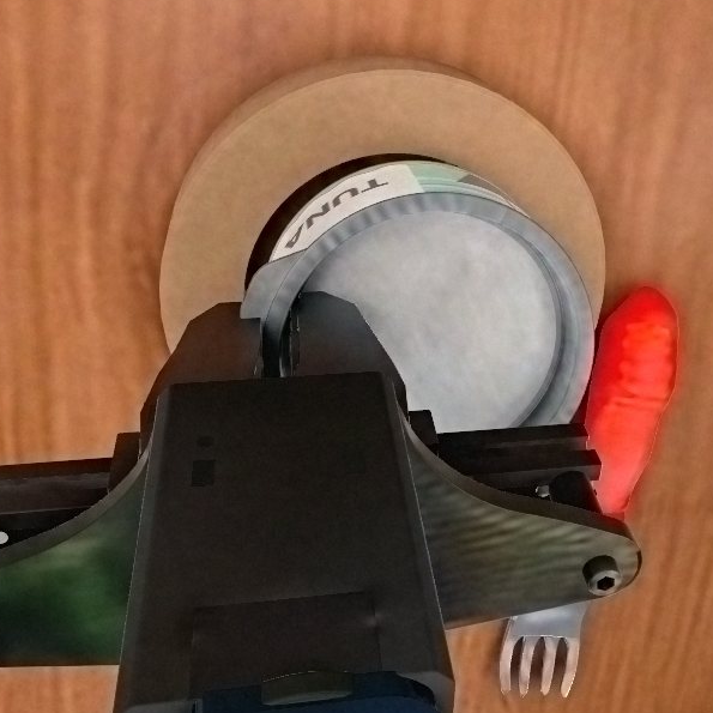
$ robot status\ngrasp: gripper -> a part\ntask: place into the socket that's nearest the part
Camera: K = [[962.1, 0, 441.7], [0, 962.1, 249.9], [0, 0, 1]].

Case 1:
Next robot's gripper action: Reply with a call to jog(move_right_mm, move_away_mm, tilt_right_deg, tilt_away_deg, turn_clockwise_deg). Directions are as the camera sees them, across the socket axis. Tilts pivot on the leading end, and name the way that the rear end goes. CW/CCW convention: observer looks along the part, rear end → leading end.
jog(-3.0, 1.8, -1, 2, 0)
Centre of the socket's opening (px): (392, 294)
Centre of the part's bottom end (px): (407, 300)
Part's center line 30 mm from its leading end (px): (431, 352)
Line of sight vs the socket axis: 24.0°
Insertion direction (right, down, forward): [-0.18, -0.34, 0.92]
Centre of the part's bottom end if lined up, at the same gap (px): (397, 311)
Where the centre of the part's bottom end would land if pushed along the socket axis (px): (401, 284)
